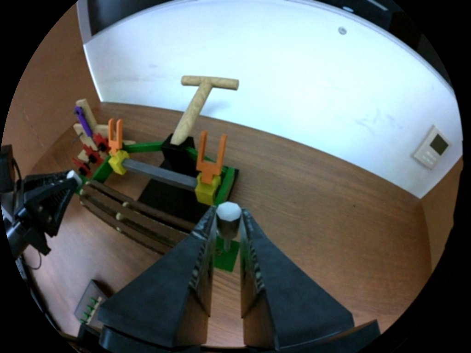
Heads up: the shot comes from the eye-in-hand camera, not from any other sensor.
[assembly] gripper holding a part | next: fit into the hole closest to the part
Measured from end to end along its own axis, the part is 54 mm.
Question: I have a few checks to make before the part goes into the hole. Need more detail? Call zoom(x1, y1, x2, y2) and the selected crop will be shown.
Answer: zoom(180, 200, 280, 300)
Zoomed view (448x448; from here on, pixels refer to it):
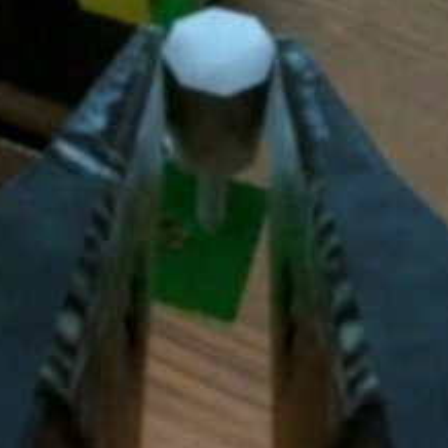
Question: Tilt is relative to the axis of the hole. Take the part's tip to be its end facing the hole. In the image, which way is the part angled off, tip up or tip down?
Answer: Tip down
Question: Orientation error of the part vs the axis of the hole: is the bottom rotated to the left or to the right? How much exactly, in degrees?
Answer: 1° left
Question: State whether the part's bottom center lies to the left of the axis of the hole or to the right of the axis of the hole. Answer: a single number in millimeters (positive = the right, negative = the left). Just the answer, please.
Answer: 6.9
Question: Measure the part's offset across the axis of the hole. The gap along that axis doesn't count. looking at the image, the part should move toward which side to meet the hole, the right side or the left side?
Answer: the left side
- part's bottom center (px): (209, 229)
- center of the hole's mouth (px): (173, 232)
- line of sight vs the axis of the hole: 12°
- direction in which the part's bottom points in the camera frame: [-0.06, 0.79, 0.62]
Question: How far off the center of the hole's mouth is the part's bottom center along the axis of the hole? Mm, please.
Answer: Hard to tell from nearly end-on: roughly 0 to 11 mm. A look from the side would settle it.
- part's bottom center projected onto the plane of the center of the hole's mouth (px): (209, 231)
